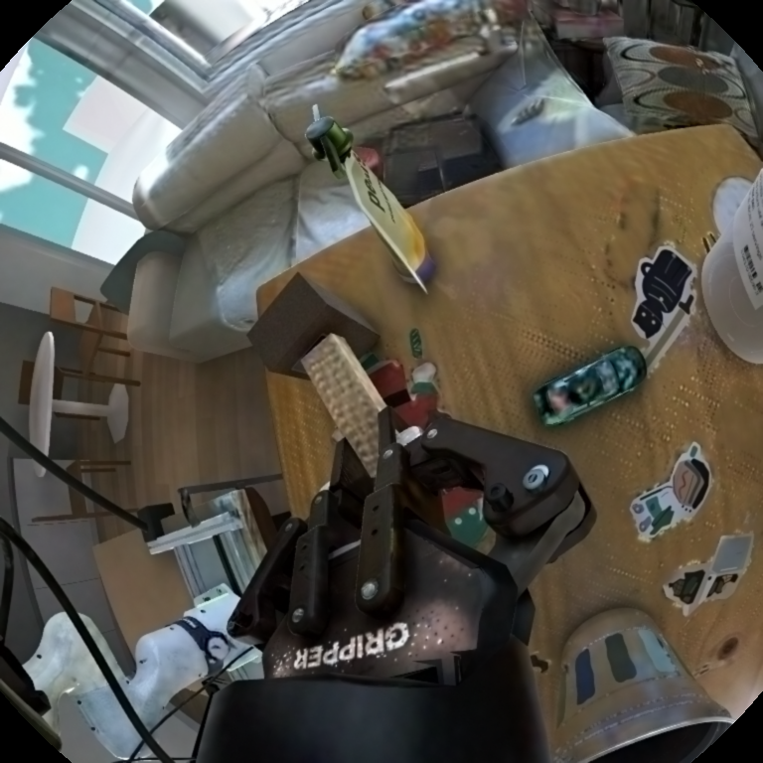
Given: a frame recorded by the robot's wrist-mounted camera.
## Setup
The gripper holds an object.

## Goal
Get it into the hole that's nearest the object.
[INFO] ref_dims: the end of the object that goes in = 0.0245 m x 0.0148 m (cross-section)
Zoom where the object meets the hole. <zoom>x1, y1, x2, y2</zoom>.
<zoom>230, 260, 480, 510</zoom>
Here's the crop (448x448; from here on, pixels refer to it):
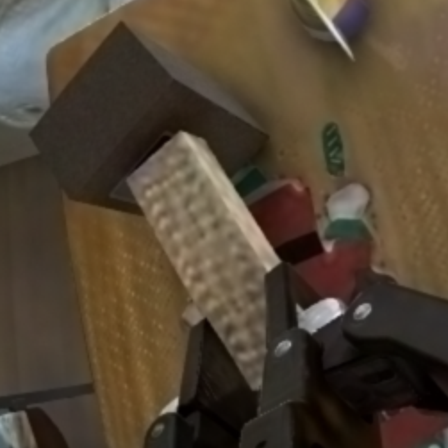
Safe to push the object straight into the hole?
No. Tilt the object's tail end 7 deg right and 6 deg to the near side, pivoting on its leading end. Shift the object 5.3 mm left and 12.1 mm to the far side. Then guide it straight in.
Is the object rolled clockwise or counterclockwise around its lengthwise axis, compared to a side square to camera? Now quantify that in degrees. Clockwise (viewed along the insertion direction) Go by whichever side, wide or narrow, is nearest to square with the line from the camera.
23 deg counterclockwise
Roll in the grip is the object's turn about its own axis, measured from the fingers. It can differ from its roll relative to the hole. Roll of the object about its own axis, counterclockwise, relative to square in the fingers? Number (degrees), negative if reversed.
2
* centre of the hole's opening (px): x=152, y=169
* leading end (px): x=164, y=158
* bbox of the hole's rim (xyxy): [111, 134, 191, 202]
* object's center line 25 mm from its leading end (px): x=203, y=223
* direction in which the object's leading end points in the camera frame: [-0.52, -0.81, 0.27]
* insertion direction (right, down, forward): [-0.61, -0.70, 0.37]
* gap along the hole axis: 7.1 mm
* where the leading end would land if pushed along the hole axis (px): x=152, y=143
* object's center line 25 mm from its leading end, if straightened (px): x=209, y=214
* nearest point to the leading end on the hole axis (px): x=163, y=184
